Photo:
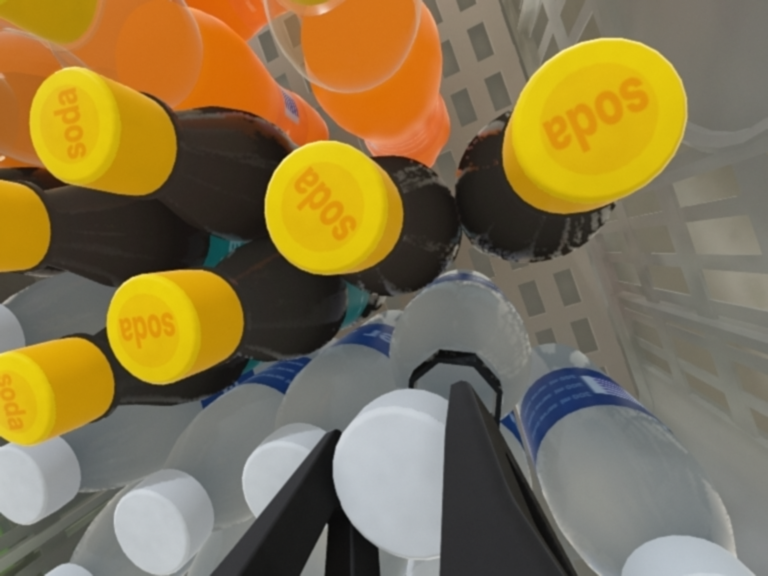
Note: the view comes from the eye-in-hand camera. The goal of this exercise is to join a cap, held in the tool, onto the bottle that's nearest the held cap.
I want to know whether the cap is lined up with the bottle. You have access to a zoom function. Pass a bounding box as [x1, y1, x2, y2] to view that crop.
[340, 280, 580, 520]
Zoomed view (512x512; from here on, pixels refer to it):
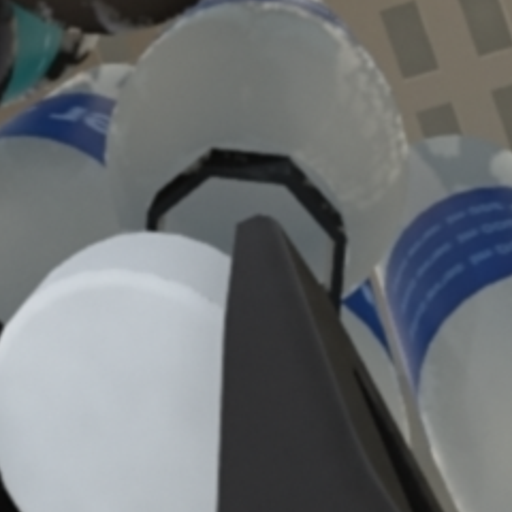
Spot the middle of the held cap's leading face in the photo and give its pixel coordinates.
(162, 374)
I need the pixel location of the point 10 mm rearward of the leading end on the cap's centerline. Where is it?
(136, 427)
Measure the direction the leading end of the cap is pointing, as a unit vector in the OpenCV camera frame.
[0.32, -0.04, 0.95]
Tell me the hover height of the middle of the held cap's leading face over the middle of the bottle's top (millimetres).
15.0 mm
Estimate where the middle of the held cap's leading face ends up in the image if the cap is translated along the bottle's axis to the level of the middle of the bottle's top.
(179, 306)
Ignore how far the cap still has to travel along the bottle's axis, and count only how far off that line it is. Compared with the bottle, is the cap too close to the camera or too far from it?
Too far
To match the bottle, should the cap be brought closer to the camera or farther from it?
Closer
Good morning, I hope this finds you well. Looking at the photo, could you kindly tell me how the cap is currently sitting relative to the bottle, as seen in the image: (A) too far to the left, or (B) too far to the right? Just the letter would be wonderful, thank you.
A
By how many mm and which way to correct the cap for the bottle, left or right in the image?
6.3 mm right
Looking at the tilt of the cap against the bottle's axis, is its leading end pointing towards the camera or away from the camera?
Away
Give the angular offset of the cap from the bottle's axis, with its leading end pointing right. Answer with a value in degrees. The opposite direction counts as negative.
6.4
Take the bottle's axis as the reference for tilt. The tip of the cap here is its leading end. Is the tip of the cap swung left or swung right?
It's swung right.
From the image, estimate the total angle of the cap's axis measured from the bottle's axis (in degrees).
6.9 degrees
